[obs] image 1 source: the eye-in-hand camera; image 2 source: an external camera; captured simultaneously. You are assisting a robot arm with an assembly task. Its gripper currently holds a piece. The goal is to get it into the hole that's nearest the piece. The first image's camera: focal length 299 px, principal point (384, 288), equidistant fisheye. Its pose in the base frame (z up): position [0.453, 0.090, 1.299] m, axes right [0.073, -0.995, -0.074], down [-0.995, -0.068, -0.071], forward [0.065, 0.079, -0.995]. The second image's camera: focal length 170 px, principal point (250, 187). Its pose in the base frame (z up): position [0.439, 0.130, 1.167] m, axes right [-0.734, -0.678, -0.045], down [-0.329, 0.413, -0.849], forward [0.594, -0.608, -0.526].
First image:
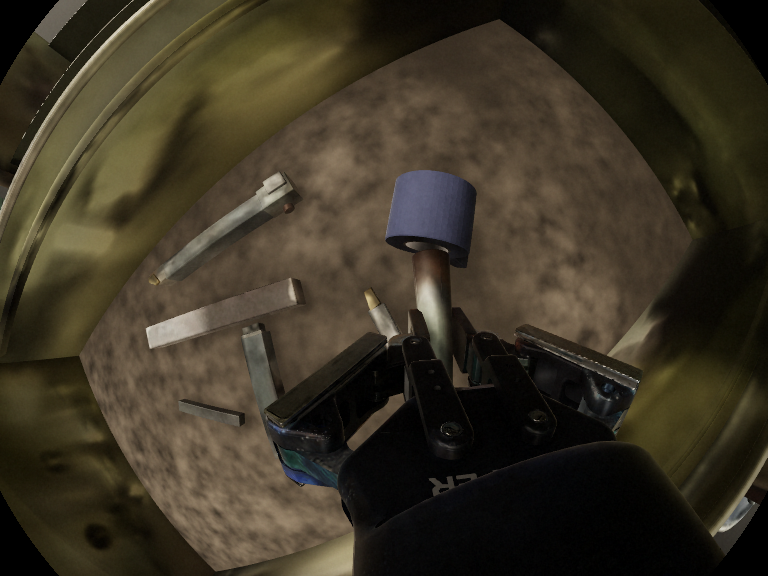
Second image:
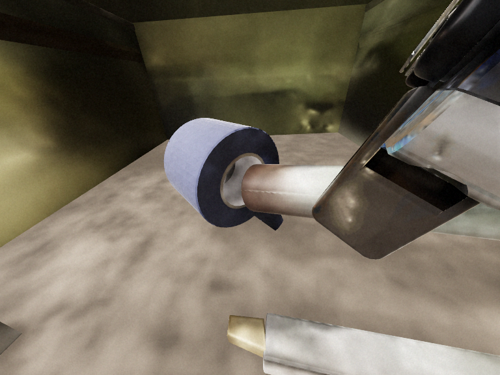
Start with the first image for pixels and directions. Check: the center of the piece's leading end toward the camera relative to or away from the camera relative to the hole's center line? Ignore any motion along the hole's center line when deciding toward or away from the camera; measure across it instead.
away
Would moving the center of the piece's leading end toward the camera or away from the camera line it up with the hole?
toward
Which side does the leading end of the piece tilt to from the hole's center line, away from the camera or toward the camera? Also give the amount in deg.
away, 14°
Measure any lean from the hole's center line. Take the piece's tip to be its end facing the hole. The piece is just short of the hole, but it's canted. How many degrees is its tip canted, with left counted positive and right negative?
+13°
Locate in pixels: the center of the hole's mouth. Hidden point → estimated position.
(426, 247)
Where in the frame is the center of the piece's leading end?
(430, 257)
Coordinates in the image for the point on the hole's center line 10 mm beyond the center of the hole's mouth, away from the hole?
(424, 264)
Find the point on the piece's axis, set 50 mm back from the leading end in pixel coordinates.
(436, 341)
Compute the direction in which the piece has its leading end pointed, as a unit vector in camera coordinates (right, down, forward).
[-0.02, -0.95, 0.32]
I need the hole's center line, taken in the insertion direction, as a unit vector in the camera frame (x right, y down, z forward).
[0.18, -0.98, 0.06]
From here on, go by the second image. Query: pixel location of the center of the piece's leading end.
(256, 187)
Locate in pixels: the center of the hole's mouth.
(245, 182)
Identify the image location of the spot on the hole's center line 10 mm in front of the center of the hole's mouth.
(259, 190)
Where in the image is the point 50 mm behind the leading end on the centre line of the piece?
(390, 198)
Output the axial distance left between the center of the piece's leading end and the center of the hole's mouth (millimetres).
4.5 mm
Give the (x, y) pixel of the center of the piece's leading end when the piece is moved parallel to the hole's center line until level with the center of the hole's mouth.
(250, 184)
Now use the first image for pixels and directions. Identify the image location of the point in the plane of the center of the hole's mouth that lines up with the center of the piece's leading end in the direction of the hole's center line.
(431, 249)
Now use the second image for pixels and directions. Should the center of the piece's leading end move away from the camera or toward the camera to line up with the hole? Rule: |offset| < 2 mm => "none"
toward
